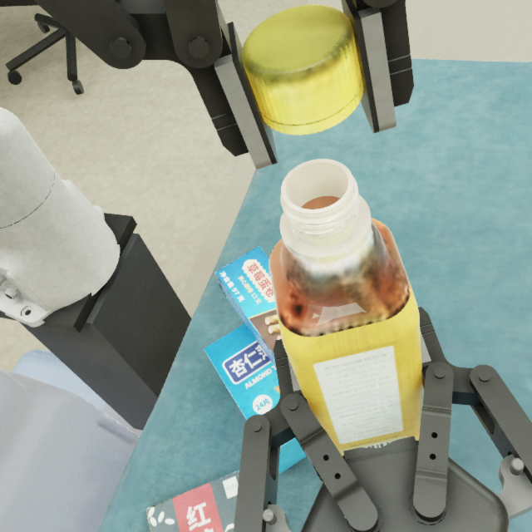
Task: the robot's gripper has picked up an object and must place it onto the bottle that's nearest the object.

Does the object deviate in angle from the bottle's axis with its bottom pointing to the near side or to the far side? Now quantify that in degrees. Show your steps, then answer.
If it were straight, the object would be seen about 52° from end-on
It's seen about 51° from end-on
Its top leans 52 - 51 = 1° to the near side, so its bottom points to the far side
Final answer: 1 deg to the far side
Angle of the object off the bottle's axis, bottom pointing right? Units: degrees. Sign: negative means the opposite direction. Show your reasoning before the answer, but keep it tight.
Bottom at (311, 98)
20 mm back along its center line: (295, 40)
If it were straight, that would be at (299, 39)
The difference has a component of 4.4 px left
At about 3.78 px/mm, that's 4.4 / 3.78 = 1.2 mm
Its top leans asin(1.2 / 20) = 3° that way, so its bottom points right
Final answer: 3
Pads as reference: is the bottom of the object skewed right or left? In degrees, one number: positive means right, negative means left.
0
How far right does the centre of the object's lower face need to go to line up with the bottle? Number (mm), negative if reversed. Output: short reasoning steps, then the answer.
Bottom at (311, 98), bottle at (316, 185)
Gap along the axis ≈ 35.2 mm
Pushed straight on, it lands at (327, 181)
Its miss has a component of 11.2 px right
Scale that way ≈ 2.96 px/mm
Offset = 11.2 / 2.96 = 3.8 mm
Final answer: -3.8
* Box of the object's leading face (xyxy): [260, 64, 364, 136]
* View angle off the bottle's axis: 44 deg
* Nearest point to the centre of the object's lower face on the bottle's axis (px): (298, 103)
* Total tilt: 3 deg
